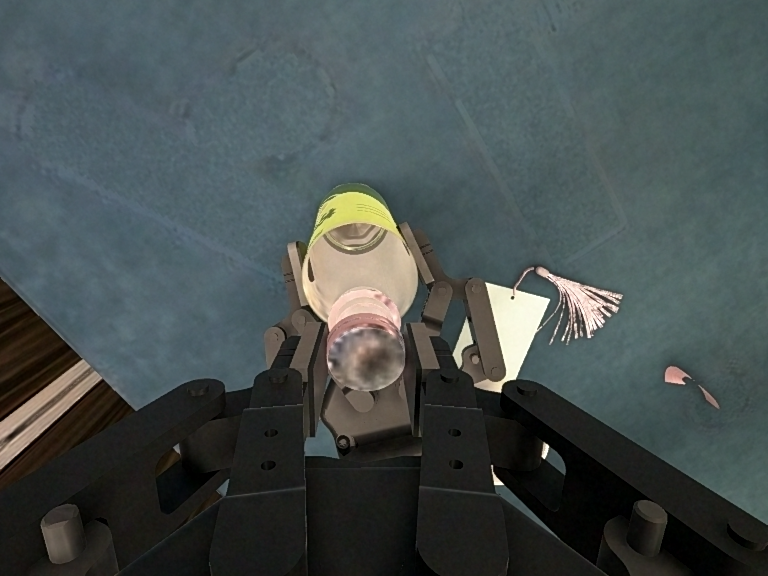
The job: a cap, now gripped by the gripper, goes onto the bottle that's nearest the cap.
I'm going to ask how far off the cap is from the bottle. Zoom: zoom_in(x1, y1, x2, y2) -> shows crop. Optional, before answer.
zoom_in(250, 250, 430, 430)
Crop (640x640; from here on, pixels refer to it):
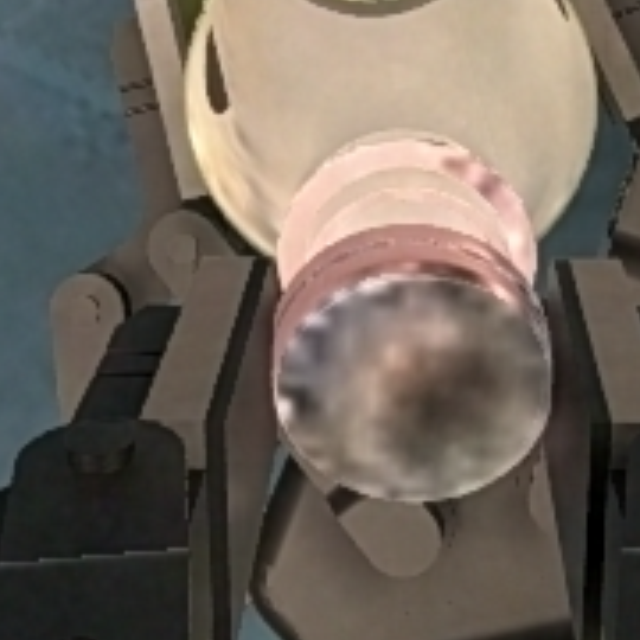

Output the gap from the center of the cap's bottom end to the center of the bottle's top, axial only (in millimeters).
22.3 mm

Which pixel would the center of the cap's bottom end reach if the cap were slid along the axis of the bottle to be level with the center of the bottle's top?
[413, 257]

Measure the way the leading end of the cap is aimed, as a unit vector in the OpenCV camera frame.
[-0.03, -0.41, 0.91]

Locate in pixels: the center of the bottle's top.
[409, 287]

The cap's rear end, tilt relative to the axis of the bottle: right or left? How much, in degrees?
Right, 0.3°

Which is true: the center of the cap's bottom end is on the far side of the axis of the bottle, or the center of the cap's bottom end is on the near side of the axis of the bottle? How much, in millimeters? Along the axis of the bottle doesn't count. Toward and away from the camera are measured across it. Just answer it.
Near side, 3.9 mm

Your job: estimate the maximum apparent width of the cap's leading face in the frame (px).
278 px

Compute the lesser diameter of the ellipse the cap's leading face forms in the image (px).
236 px

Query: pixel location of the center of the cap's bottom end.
[410, 345]

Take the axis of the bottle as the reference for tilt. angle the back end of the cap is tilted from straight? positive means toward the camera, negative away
-5.1°
